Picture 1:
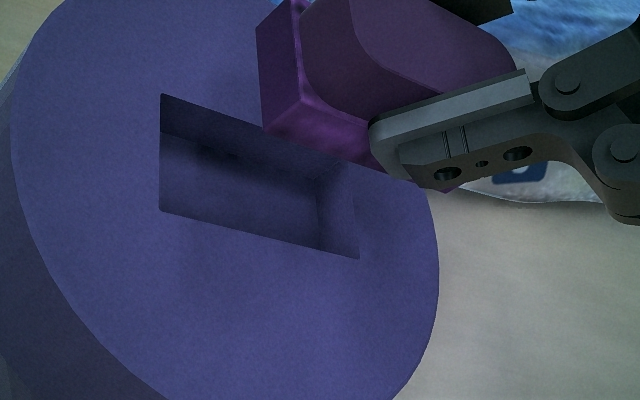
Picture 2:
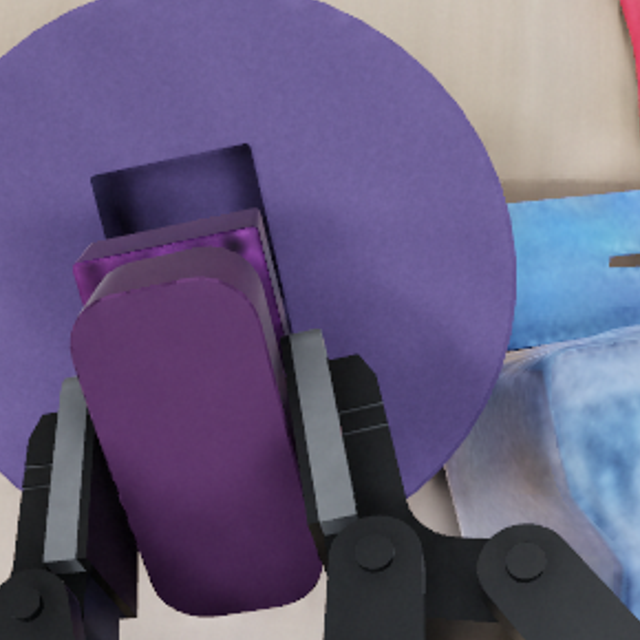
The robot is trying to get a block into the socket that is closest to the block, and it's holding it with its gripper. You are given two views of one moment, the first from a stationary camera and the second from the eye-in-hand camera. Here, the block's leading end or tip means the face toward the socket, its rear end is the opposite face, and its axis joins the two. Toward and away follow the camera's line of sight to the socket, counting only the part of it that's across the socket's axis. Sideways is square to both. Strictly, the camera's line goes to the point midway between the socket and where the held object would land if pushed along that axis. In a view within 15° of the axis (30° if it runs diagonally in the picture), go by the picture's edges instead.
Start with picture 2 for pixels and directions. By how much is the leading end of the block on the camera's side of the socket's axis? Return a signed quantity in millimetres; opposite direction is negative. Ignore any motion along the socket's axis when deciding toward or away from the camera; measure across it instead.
-3
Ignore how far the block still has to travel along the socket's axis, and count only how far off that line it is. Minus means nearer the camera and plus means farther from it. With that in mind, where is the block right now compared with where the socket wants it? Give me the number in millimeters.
+3 mm
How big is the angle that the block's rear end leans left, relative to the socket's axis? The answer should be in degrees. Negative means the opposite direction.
-0.3
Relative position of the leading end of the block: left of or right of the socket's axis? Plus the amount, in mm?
right, 6 mm
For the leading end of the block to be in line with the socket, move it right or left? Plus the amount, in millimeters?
left, 6 mm
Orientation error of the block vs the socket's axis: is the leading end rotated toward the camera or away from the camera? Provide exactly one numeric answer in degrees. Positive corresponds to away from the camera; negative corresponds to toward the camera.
-0.2
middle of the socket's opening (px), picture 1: (265, 180)
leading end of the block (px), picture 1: (355, 115)
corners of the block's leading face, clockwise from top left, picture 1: (252, 25), (427, 101), (446, 195), (261, 134)
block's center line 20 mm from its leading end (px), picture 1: (408, 75)
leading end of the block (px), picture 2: (215, 382)
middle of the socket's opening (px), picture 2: (204, 304)
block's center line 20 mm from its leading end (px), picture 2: (207, 431)
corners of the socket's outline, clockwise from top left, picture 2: (89, 176), (250, 140), (312, 420), (163, 447)
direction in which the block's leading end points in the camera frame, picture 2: [0.03, -0.21, 0.98]
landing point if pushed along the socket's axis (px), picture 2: (226, 320)
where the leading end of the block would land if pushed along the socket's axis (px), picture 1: (278, 171)
